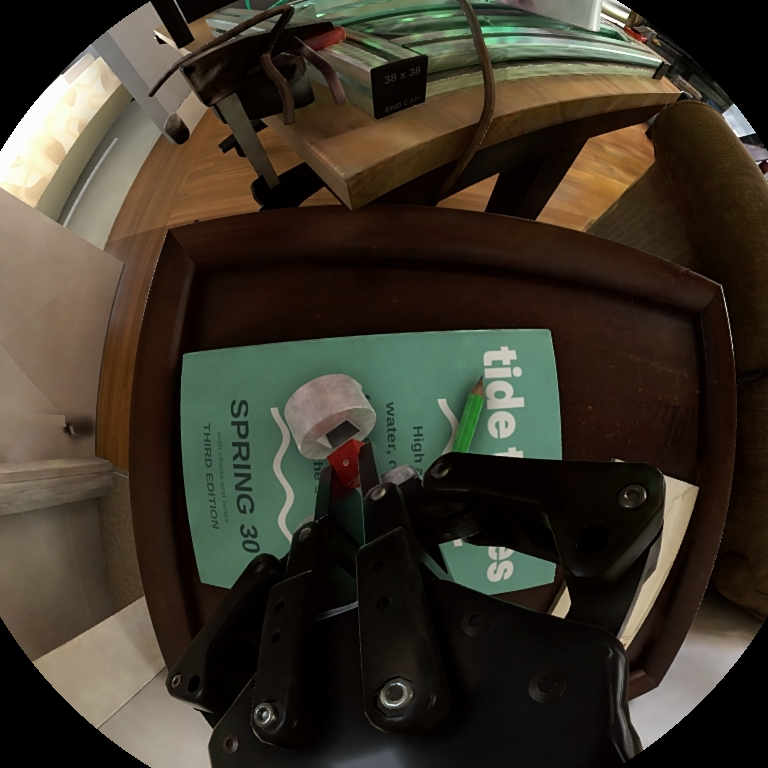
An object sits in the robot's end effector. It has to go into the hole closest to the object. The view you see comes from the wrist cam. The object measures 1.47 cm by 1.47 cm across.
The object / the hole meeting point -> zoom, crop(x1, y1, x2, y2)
crop(290, 400, 390, 500)
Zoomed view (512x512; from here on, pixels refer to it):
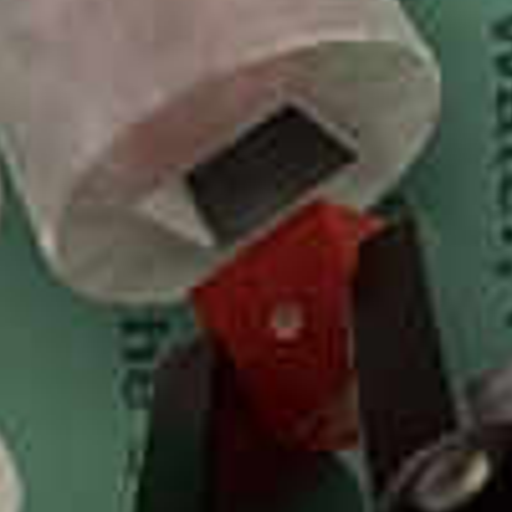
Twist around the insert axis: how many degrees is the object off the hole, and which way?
10°, counterclockwise
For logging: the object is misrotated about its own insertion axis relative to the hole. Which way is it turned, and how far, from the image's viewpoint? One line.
counterclockwise 10 degrees
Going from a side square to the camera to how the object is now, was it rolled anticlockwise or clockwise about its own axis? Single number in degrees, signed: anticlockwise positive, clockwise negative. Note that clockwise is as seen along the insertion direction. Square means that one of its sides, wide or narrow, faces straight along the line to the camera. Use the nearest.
25
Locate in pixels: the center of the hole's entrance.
[252, 182]
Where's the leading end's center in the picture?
[297, 257]
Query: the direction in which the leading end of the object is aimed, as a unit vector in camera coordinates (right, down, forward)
[-0.44, -0.73, 0.53]
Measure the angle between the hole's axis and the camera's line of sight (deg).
63 deg
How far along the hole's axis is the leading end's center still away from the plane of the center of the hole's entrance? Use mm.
7.2 mm
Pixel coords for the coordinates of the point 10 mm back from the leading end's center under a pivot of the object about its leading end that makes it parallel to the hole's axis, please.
[352, 354]
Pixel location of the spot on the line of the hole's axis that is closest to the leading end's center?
[289, 250]
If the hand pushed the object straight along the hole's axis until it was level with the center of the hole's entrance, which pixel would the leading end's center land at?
[261, 190]
